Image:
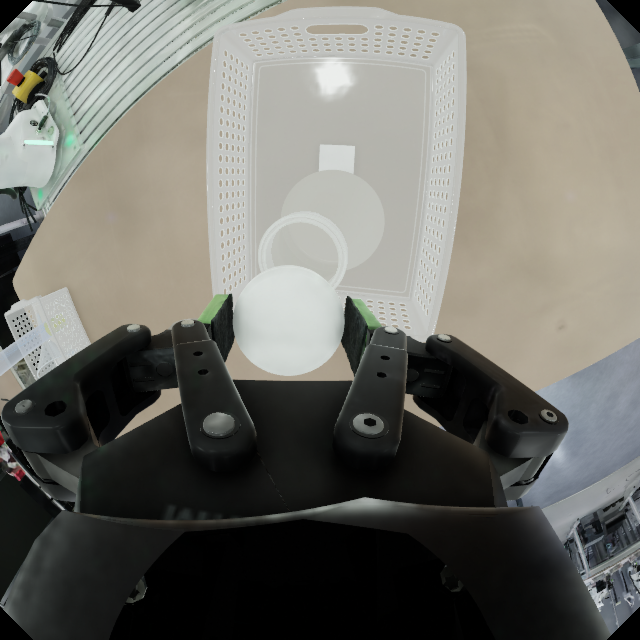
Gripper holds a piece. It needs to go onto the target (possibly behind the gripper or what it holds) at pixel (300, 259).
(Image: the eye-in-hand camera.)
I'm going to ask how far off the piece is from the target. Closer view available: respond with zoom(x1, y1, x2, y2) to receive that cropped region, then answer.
zoom(180, 170, 430, 420)
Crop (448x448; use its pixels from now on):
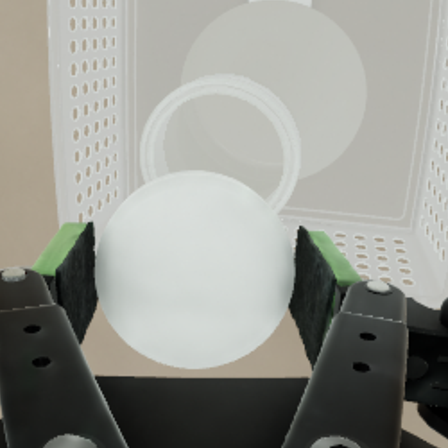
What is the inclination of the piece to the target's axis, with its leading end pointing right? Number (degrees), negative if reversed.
-14
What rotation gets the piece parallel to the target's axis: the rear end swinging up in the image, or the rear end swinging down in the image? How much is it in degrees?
11 degrees down
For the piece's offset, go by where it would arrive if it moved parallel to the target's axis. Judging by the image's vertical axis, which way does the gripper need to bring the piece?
Up
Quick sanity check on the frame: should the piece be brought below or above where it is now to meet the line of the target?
Above
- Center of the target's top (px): [216, 160]
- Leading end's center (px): [194, 265]
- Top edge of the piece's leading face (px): [190, 170]
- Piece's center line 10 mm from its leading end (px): [194, 274]
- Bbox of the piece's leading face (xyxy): [101, 171, 287, 351]
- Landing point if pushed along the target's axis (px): [202, 250]
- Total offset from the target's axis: 27.9 mm
